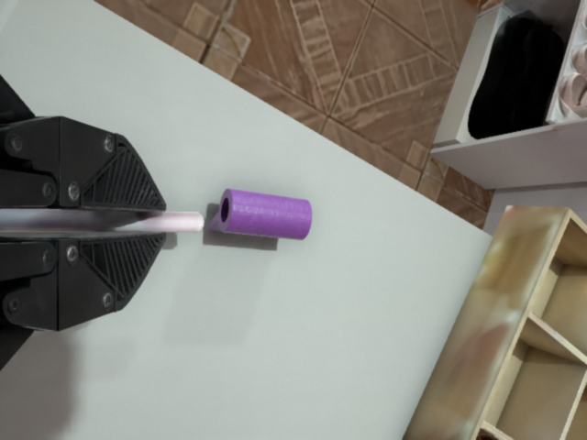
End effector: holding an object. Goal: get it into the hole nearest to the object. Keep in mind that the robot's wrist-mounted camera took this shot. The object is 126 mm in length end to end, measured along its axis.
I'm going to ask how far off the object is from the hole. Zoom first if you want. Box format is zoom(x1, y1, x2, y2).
zoom(100, 160, 240, 300)
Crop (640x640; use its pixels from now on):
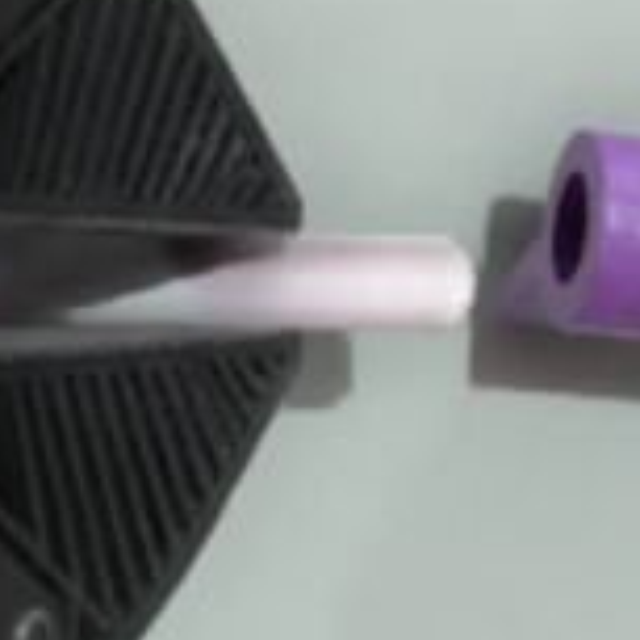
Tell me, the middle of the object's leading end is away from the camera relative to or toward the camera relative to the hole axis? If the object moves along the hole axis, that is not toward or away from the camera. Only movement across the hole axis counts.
toward
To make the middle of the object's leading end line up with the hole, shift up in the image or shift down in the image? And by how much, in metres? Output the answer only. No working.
up, 0.0068 m
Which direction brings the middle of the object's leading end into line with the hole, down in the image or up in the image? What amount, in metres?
up, 0.0068 m
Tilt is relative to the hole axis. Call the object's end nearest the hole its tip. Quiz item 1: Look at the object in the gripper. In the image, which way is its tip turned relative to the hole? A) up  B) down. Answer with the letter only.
A
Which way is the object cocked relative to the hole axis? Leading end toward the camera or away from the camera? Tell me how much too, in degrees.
0°
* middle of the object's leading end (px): (468, 284)
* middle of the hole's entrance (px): (569, 228)
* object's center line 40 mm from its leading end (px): (27, 278)
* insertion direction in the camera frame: [0.90, 0.11, 0.42]
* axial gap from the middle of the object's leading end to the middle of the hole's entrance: 0.0129 m
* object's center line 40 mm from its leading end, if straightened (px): (29, 235)
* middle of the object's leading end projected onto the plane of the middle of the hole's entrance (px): (594, 298)
